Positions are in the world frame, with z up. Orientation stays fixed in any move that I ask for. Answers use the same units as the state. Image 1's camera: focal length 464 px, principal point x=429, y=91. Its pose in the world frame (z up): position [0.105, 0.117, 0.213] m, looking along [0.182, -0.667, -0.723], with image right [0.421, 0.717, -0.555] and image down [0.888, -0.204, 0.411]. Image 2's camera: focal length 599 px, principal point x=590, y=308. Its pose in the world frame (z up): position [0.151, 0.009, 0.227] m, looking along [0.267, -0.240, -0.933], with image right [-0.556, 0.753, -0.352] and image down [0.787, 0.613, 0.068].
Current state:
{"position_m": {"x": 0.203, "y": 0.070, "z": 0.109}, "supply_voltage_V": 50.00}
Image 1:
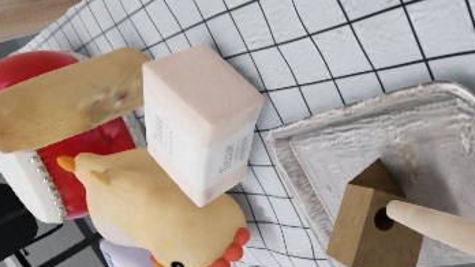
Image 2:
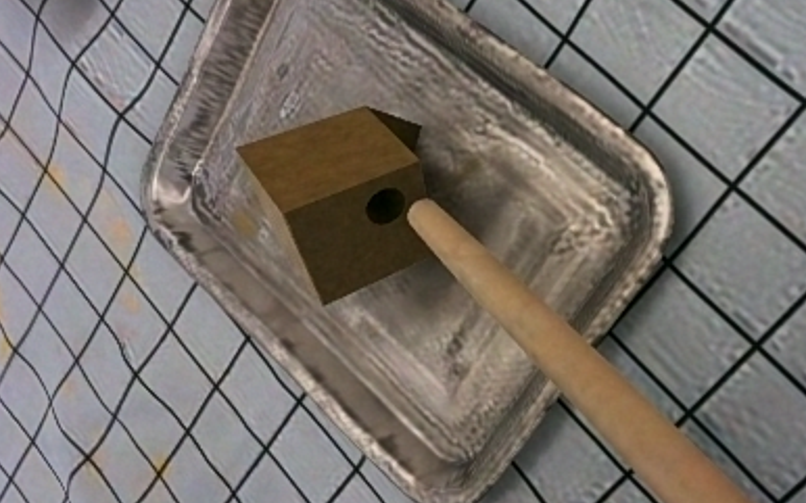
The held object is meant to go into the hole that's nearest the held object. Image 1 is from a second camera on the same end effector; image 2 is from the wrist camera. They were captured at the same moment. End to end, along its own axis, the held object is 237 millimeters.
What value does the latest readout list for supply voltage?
50.00 V

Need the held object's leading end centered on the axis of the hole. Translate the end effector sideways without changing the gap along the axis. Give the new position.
{"x": 0.210, "y": 0.069, "z": 0.112}
